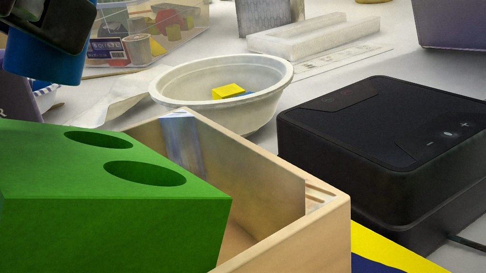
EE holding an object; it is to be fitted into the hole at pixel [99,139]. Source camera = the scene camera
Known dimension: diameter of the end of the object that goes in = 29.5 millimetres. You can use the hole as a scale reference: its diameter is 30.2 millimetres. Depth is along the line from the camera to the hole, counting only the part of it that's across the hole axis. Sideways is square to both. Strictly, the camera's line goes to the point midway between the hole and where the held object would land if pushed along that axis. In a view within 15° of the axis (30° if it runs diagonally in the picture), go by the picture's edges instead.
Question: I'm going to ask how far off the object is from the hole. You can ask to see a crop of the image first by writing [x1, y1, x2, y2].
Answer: [0, 0, 220, 220]
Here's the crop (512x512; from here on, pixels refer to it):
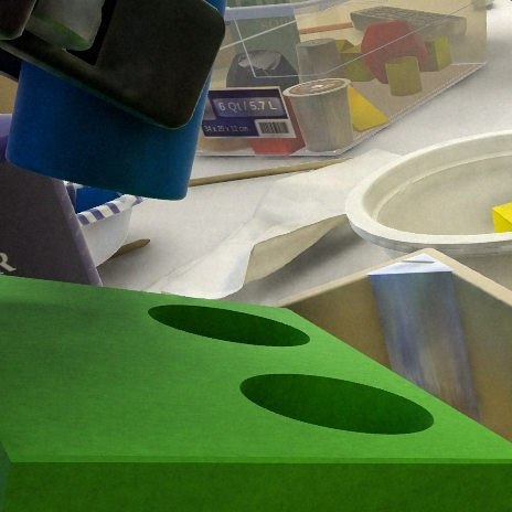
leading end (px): (98, 181)
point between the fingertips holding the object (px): (134, 65)
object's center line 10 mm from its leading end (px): (109, 126)
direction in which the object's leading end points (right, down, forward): [-0.25, 0.96, 0.11]
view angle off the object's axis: 84.9°

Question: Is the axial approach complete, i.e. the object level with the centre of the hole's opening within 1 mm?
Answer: no
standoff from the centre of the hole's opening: 22 mm
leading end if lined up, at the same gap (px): (254, 214)
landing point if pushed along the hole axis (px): (76, 300)

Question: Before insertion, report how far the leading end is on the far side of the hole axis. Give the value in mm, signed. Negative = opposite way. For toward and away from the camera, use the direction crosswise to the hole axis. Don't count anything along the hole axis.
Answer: -1

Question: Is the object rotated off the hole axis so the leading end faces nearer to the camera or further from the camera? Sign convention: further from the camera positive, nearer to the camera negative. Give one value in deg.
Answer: -0.1
